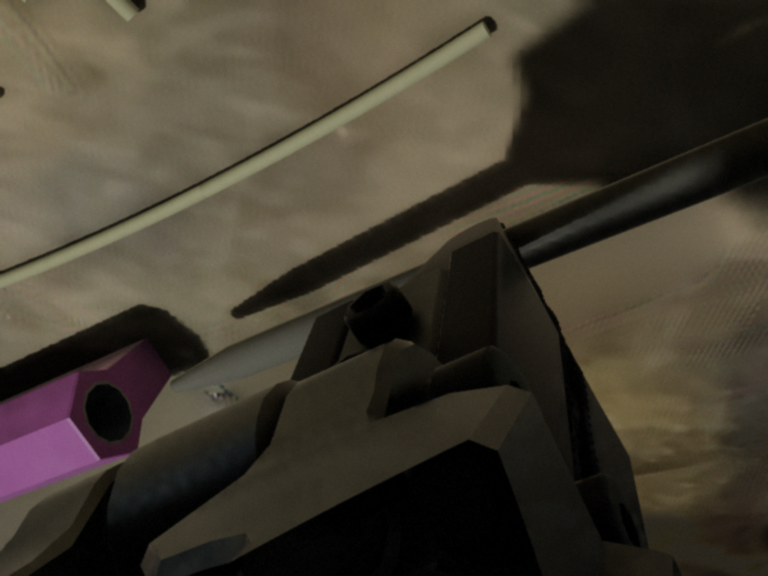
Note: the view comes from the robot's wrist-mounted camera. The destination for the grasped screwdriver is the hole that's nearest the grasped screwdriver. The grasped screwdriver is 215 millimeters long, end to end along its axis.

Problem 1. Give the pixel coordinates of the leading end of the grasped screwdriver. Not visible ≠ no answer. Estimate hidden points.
(175, 386)
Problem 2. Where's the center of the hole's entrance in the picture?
(109, 412)
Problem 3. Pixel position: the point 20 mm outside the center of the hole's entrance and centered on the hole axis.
(198, 376)
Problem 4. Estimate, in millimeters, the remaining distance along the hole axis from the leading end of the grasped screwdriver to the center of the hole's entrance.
13 mm
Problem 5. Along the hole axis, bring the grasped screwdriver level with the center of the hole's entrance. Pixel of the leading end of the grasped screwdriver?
(120, 408)
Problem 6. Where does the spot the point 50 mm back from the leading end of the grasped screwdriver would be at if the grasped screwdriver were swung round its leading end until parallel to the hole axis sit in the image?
(434, 282)
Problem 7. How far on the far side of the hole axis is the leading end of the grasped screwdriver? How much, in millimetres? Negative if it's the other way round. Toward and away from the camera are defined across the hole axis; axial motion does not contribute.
3
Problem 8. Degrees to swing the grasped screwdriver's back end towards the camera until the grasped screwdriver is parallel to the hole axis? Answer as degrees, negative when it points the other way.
-8
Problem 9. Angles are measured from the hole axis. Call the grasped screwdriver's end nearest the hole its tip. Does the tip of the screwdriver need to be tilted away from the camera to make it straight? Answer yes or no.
no
